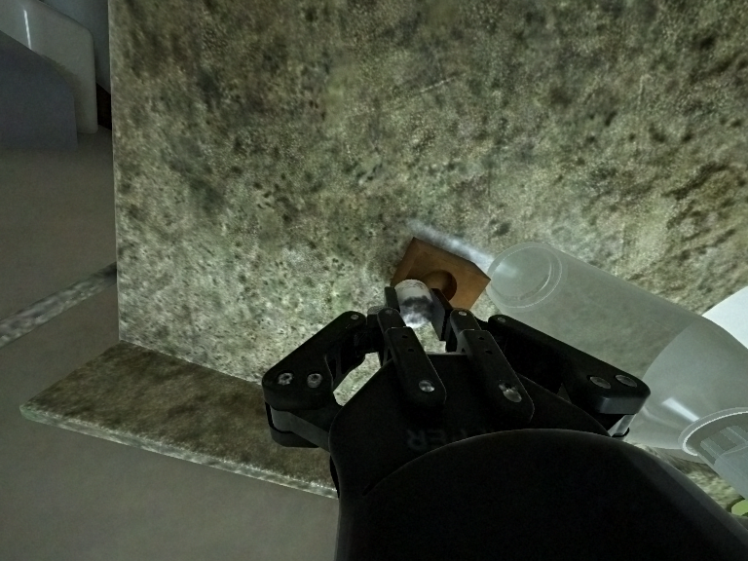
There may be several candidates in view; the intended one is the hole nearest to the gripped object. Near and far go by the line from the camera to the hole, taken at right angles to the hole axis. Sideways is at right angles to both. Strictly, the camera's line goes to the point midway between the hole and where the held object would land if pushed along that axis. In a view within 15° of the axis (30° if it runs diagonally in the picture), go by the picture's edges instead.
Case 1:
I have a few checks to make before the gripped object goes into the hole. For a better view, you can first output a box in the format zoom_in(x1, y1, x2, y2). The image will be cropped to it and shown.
zoom_in(340, 210, 490, 360)
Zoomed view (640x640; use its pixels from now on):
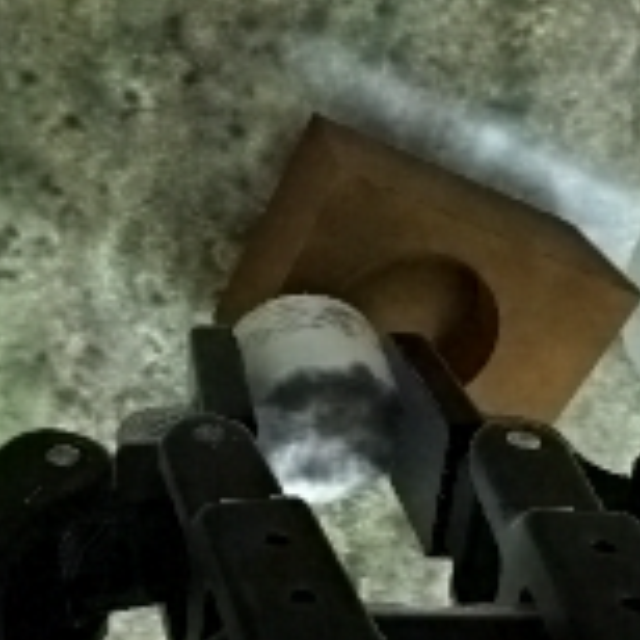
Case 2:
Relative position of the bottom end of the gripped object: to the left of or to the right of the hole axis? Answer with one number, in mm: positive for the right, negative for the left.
-19.9
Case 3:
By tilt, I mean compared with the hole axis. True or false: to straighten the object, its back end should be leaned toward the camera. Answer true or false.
true
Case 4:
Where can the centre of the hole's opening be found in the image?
(409, 332)
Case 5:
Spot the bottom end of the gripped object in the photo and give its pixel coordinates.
(299, 364)
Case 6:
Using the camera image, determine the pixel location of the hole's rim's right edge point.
(497, 304)
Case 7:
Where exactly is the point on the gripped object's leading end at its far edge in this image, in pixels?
(322, 425)
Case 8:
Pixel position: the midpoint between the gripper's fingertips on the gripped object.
(302, 377)
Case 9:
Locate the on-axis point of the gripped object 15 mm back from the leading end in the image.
(312, 415)
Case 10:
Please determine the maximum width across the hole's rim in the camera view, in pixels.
182
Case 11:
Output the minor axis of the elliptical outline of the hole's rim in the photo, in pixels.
154
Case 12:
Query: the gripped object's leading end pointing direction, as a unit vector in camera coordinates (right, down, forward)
[-0.01, -0.49, 0.87]
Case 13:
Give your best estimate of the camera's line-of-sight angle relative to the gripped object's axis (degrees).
35
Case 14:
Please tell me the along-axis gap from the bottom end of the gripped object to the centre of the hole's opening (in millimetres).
3.6
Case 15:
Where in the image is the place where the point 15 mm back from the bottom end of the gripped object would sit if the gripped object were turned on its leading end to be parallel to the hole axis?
(309, 409)
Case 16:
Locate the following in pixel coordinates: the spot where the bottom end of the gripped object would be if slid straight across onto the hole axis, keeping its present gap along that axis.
(413, 342)
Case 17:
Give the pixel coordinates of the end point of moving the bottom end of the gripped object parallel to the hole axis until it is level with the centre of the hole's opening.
(297, 355)
